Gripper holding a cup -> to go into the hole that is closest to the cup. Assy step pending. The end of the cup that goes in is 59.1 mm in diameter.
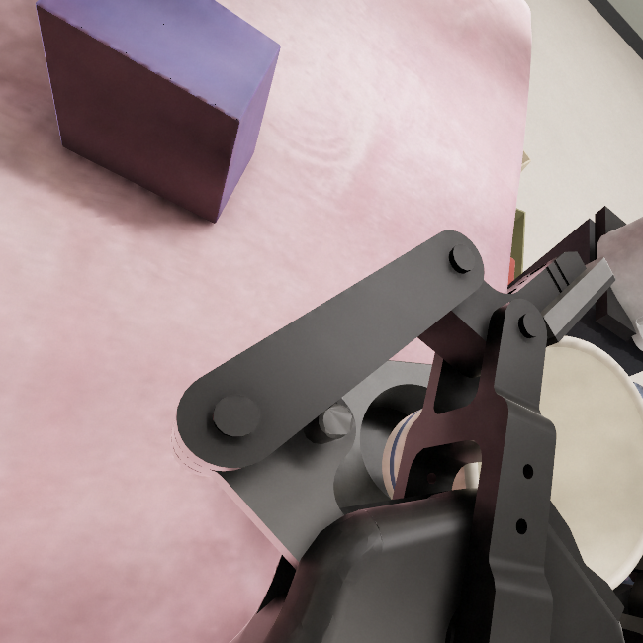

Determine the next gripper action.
Swing the cup's tail end 9° toward the top of the picture and 7° away from the viewer, pivoting on its leading end. Move the cup 11.8 mm toward the top of the picture and 4.0 mm away from the viewer. Then slide it straight in.
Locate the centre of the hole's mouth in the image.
(420, 444)
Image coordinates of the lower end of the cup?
(434, 465)
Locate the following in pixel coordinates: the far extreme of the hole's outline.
(465, 425)
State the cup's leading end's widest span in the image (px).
114 px
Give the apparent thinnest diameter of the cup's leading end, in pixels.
99 px
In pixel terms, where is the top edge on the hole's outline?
(395, 385)
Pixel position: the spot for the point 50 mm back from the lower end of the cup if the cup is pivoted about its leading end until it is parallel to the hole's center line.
(507, 437)
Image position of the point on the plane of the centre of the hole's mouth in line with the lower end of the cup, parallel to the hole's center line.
(423, 469)
